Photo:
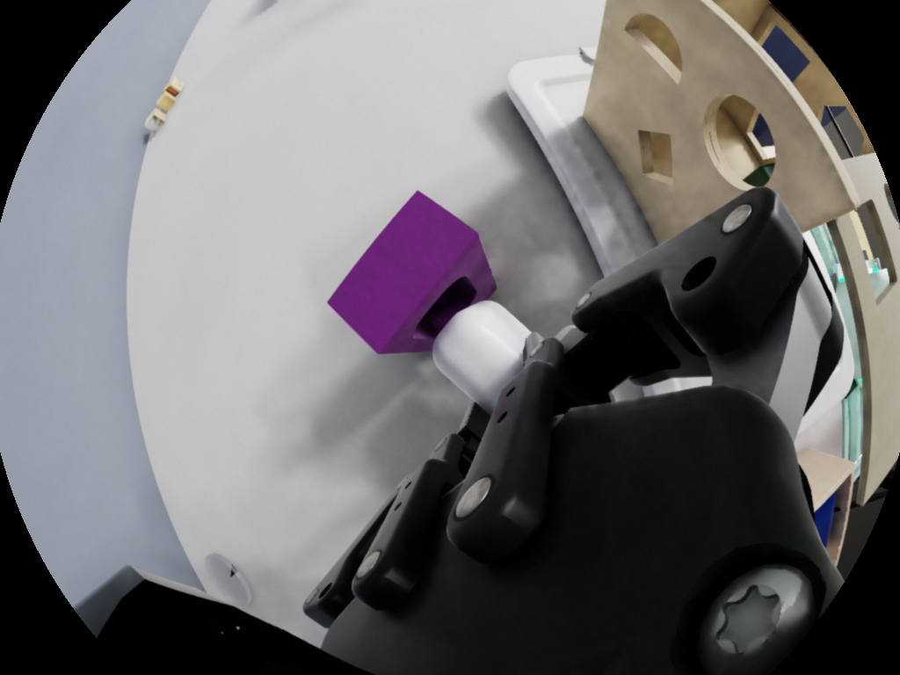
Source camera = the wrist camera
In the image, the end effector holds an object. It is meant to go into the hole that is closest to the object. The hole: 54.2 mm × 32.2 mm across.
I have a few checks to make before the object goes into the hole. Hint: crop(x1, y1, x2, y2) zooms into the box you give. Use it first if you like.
crop(330, 230, 540, 440)
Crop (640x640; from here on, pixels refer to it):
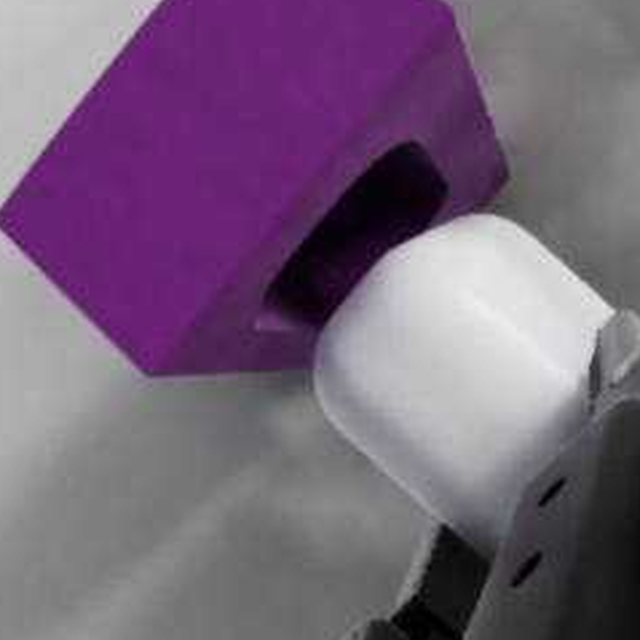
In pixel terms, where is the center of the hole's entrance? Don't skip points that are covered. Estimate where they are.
(363, 249)
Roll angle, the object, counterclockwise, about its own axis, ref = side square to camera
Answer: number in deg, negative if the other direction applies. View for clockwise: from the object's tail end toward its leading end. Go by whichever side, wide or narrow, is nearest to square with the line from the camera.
17
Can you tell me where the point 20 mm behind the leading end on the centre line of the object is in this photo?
(491, 365)
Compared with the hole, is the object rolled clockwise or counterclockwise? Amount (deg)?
13° counterclockwise
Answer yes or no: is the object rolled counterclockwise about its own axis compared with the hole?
yes
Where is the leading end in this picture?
(385, 271)
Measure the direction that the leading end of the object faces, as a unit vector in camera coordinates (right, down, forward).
[-0.74, -0.67, 0.08]
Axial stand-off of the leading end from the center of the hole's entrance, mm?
5.1 mm
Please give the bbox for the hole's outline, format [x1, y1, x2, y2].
[255, 139, 447, 334]
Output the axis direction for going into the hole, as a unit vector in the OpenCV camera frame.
[-0.74, -0.65, 0.17]
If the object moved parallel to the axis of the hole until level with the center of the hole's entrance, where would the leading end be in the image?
(359, 248)
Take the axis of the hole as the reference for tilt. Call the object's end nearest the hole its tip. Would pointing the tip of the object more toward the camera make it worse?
Yes
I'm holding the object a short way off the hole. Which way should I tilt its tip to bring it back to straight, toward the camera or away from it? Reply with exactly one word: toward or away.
away
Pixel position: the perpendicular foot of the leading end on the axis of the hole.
(389, 271)
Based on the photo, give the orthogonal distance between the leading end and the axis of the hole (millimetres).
2.4
